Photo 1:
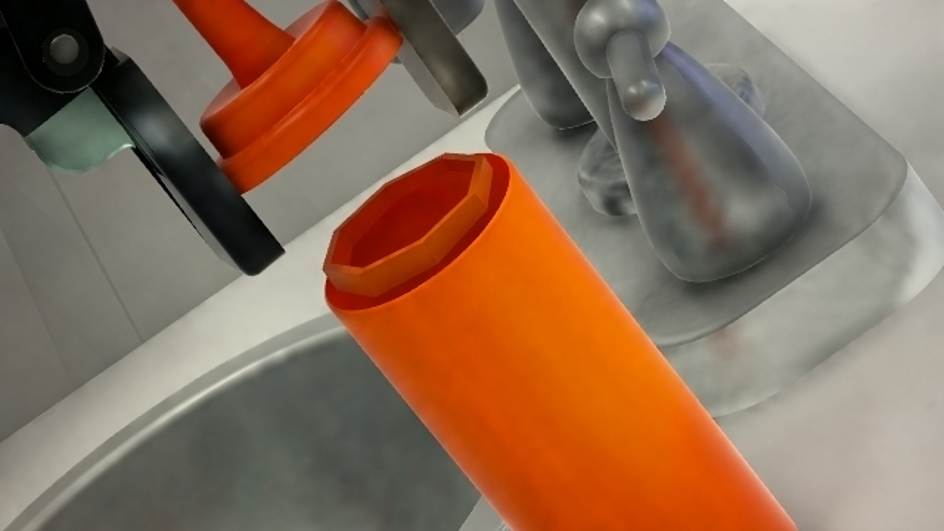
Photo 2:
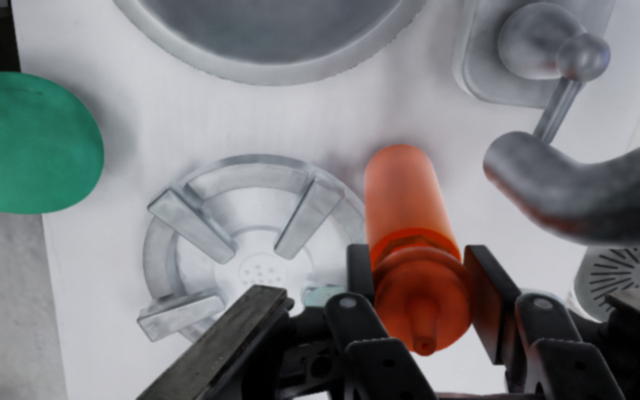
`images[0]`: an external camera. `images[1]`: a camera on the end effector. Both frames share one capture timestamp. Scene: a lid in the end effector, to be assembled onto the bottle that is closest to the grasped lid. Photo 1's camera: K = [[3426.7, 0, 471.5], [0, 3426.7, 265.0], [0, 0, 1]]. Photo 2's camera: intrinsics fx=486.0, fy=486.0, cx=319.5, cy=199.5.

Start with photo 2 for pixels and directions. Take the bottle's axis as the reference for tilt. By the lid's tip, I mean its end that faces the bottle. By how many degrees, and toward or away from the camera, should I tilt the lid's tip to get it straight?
13 degrees, toward the camera.
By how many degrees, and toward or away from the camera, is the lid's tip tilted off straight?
13 degrees, away from the camera.
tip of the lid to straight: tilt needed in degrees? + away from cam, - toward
-13°
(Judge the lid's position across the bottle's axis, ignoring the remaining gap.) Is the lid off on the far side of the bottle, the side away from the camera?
No
